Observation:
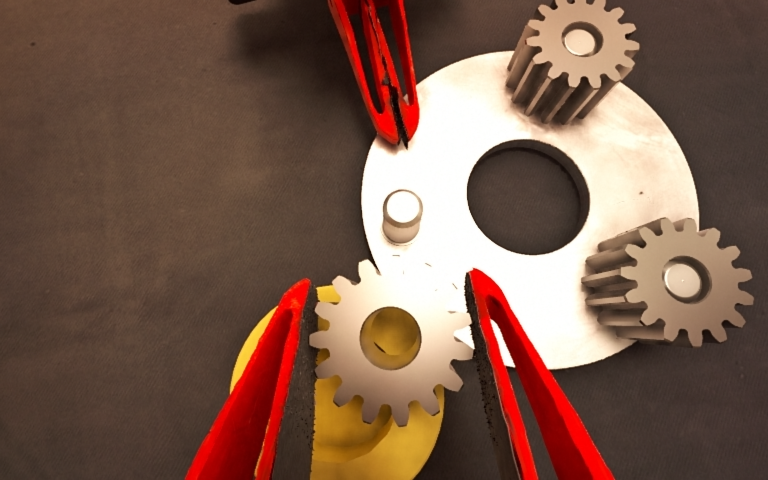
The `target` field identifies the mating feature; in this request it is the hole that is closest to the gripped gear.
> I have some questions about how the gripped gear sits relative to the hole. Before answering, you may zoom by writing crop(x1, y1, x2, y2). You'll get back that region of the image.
crop(170, 50, 600, 480)
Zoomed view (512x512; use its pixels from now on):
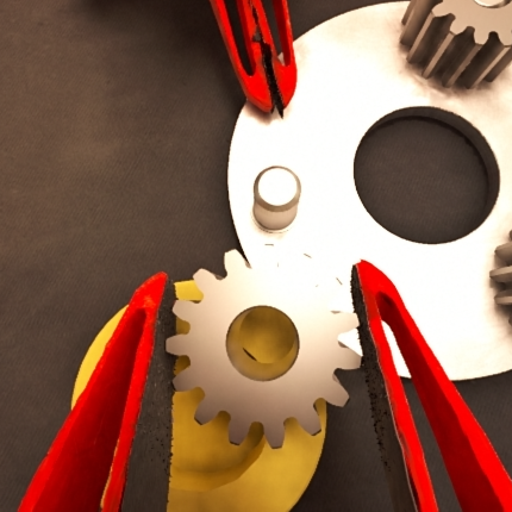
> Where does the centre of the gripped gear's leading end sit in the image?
x=267, y=334
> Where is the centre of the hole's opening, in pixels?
x=197, y=408
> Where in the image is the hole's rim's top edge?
x=199, y=331
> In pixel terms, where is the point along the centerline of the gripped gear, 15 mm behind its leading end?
x=264, y=338
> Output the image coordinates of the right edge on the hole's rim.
x=273, y=409
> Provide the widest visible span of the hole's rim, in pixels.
160
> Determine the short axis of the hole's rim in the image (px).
148
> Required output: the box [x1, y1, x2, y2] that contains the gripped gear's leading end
[189, 255, 346, 416]
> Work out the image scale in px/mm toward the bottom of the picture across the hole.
3.7
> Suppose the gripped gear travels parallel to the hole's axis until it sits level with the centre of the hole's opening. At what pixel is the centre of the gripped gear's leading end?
x=266, y=333
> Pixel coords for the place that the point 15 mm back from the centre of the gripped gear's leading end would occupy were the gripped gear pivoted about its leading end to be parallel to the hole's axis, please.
x=267, y=335
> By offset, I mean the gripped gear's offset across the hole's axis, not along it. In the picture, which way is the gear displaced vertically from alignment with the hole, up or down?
Up
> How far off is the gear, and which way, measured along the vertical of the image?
21.1 mm toward the top
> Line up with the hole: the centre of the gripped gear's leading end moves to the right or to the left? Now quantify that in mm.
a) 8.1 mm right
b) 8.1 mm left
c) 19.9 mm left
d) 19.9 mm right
c
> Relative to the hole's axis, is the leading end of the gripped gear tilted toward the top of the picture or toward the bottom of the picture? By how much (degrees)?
3° up
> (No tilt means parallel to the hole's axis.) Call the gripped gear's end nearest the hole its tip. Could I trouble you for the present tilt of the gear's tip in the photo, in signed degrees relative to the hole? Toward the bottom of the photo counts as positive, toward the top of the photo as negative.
-3°
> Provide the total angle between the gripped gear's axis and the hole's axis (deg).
4
